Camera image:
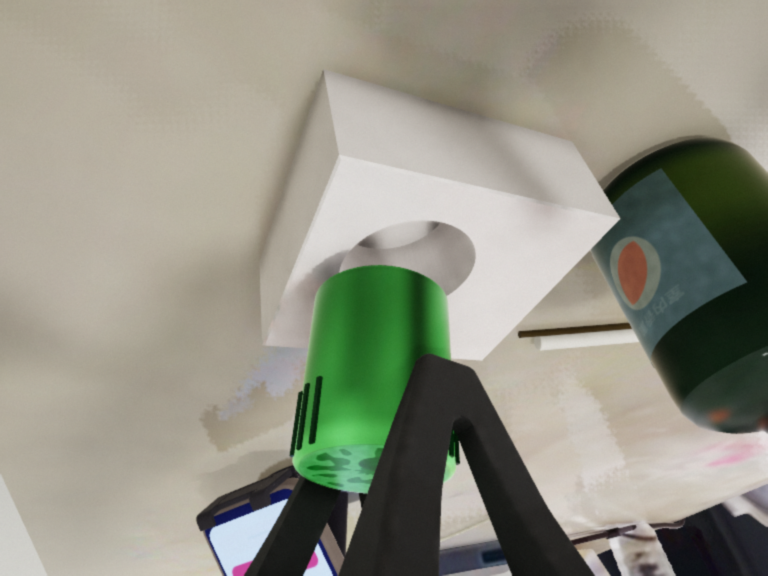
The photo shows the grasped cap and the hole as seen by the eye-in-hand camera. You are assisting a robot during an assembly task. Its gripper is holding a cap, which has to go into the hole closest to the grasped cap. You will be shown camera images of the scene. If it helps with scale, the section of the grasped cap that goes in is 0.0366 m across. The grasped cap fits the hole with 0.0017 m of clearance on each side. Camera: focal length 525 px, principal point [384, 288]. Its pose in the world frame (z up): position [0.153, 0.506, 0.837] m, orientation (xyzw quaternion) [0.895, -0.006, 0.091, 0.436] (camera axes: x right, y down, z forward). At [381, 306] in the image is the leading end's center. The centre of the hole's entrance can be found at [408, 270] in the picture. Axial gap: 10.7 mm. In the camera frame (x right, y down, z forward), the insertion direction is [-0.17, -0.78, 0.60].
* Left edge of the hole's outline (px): [340, 286]
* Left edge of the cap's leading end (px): [317, 310]
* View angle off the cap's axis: 55°
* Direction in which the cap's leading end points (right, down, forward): [0.03, -0.80, 0.60]
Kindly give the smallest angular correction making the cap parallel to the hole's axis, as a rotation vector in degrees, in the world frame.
[-2, 11, 0]
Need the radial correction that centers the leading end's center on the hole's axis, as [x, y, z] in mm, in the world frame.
[9.5, 1.3, 0.0]
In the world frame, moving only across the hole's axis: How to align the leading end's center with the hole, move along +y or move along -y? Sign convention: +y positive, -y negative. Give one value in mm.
+1.3
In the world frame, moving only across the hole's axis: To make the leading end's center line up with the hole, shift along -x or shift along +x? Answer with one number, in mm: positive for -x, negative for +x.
-9.5
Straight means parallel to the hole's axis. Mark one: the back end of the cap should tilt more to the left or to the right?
right
